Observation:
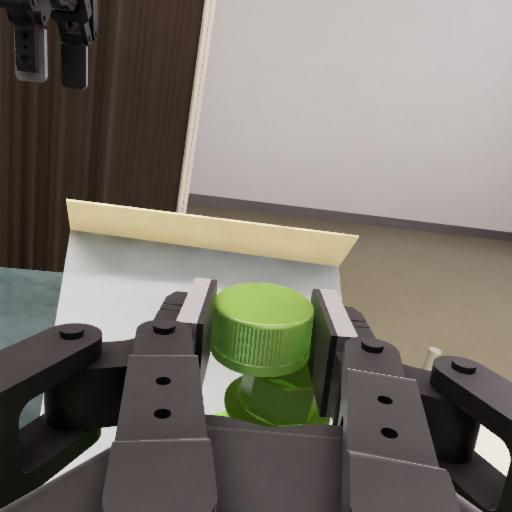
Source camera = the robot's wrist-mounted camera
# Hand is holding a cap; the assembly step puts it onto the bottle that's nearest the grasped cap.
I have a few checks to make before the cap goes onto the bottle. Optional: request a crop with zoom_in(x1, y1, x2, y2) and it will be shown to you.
zoom_in(160, 240, 390, 470)
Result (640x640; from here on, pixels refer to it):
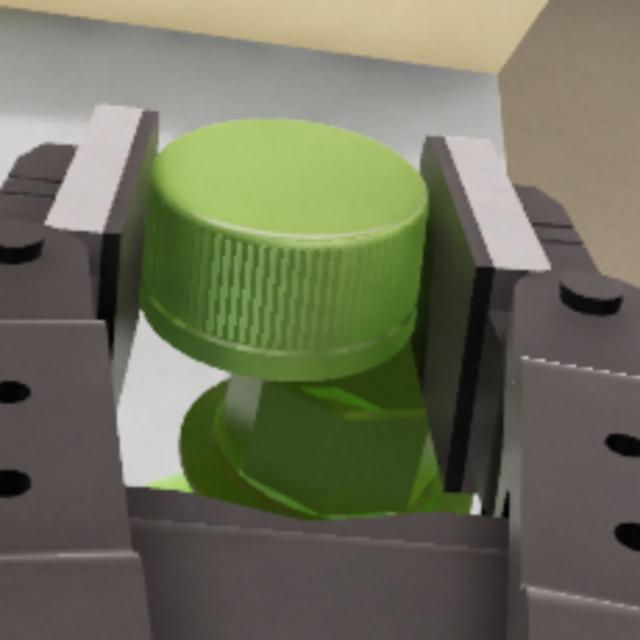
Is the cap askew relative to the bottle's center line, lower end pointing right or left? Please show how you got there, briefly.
Lower end at (277, 301)
10 mm back along its center line: (285, 220)
If it were straight, that would be at (294, 221)
The difference has a component of 9.4 px left
At about 9.38 px/mm, that's 9.4 / 9.38 = 1.0 mm
Its rear end leans asin(1.0 / 10) = 6° that way, so its lower end points right
Final answer: Right
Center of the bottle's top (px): (352, 352)
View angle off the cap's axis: 59 deg
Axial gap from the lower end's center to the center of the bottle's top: 3.4 mm
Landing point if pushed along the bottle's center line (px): (271, 328)
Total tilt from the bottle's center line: 6 deg
